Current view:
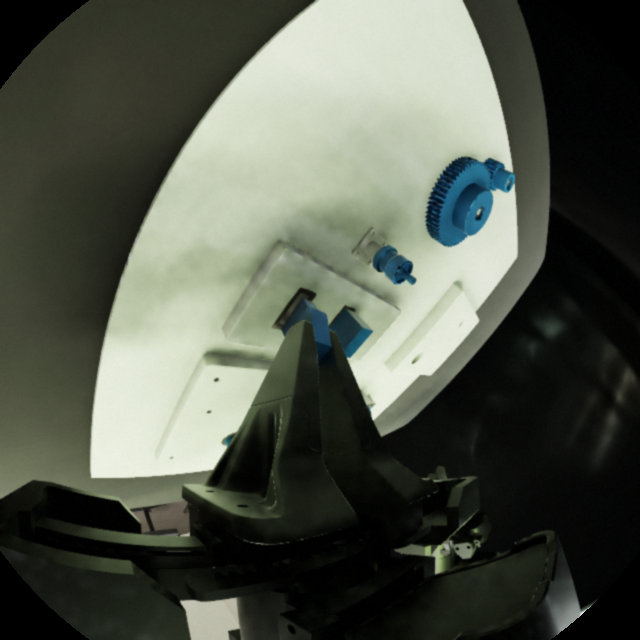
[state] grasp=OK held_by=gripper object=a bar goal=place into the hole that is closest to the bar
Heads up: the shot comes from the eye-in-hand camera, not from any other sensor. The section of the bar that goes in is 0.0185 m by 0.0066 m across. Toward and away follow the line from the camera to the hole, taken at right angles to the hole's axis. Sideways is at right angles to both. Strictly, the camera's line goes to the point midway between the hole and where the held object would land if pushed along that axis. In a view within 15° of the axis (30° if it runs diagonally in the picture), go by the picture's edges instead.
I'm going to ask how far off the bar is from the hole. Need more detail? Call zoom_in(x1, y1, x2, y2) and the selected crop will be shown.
zoom_in(250, 270, 350, 370)
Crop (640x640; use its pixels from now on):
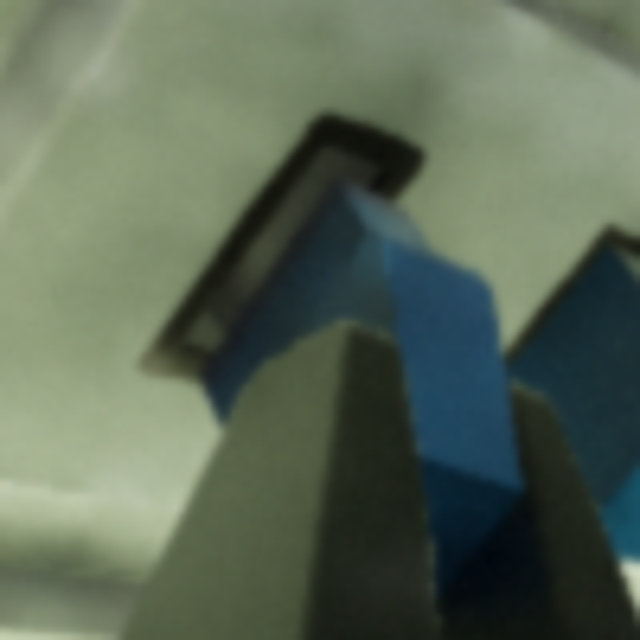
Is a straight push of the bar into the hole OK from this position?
Not yet. Swing the bar's back end 6° right and 12° away from the camera, pivoting on its leading end. Turn it 2° clockwise, as seen from its back end. Then slide it straight in.
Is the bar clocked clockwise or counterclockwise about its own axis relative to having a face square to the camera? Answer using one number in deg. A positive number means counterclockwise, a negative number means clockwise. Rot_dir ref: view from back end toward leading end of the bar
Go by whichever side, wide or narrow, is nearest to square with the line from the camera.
+34
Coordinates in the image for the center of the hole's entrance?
(283, 259)
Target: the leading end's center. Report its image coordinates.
(300, 293)
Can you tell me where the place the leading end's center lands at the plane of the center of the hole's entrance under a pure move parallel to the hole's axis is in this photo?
(276, 261)
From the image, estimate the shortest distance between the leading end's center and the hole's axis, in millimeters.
0.6 mm
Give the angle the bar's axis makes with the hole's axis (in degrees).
13°
